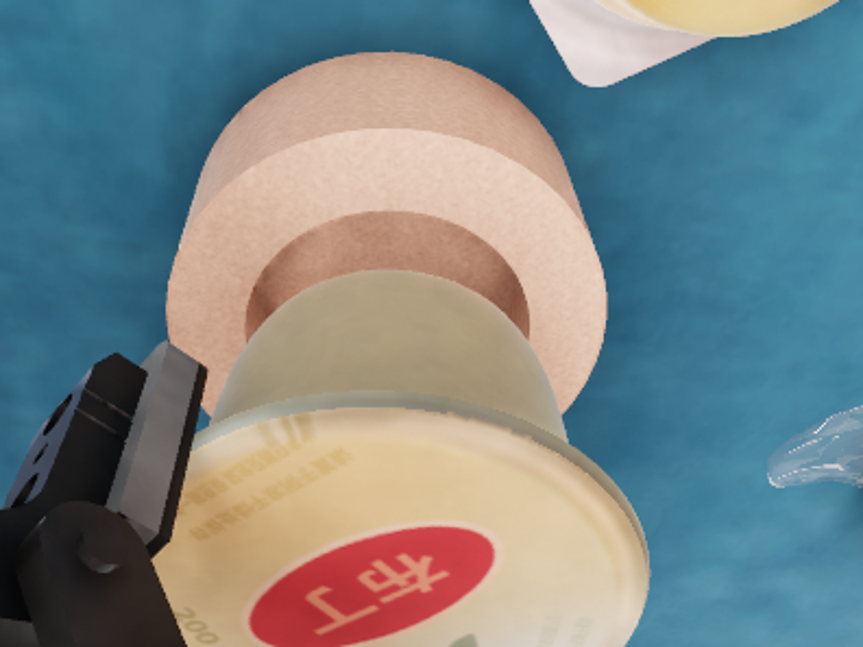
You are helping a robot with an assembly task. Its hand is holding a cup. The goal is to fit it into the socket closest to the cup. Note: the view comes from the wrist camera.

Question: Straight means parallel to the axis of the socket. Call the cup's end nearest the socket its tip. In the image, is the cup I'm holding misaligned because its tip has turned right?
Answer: Yes
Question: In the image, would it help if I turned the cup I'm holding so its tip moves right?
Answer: No
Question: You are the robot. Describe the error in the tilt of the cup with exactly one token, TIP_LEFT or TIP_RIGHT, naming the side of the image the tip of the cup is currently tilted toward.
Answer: TIP_RIGHT
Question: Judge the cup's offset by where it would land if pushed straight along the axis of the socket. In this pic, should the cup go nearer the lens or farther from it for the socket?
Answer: Farther
